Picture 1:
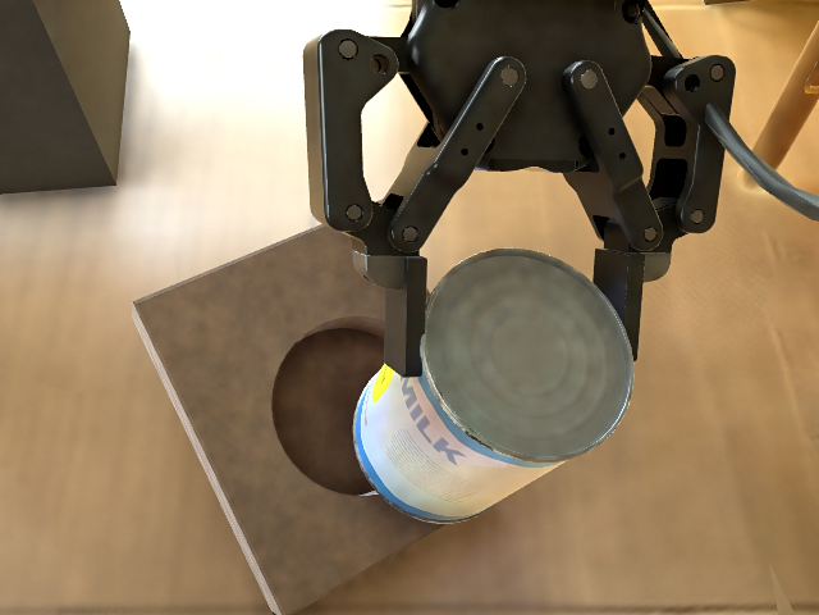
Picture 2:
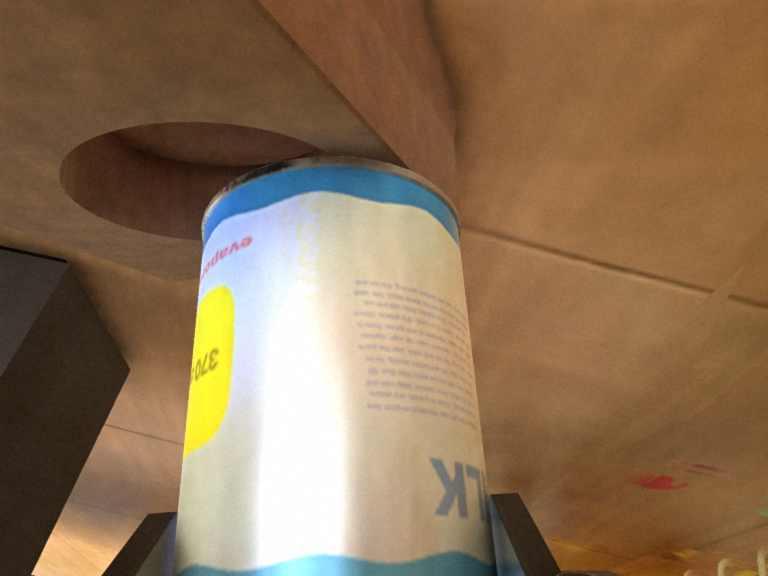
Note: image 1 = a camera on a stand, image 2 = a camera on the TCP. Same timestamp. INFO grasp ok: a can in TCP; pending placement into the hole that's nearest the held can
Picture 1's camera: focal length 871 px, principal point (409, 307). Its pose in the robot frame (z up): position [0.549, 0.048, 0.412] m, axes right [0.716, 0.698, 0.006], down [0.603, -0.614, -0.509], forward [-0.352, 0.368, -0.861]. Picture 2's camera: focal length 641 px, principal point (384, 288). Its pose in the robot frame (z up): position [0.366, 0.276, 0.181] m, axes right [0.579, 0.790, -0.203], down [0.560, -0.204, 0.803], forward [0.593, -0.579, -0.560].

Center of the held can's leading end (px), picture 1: (437, 435)
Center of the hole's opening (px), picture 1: (361, 404)
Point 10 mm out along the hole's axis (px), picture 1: (367, 401)
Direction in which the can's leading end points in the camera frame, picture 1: [-0.27, 0.41, 0.87]
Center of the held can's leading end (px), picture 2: (333, 235)
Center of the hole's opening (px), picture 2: (215, 194)
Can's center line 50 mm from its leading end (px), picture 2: (335, 401)
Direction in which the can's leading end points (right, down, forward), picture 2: [-0.05, -0.89, 0.45]
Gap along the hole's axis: 7.9 mm
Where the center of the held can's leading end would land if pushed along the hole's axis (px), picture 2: (332, 210)
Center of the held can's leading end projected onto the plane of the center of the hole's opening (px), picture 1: (431, 437)

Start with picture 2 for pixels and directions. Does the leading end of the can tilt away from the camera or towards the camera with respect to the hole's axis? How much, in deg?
Away, 12°

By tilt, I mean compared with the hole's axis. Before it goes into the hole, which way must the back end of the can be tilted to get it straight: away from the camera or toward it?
The back end must be tilted 12° away from the camera.

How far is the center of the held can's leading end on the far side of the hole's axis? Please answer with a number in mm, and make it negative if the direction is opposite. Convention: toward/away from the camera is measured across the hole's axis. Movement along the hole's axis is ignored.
11.1

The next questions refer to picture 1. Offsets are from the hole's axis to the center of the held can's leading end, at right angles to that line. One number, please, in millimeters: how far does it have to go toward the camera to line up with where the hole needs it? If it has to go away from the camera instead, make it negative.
+25.9 mm

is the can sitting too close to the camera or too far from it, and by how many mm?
too far from the camera, 25.9 mm
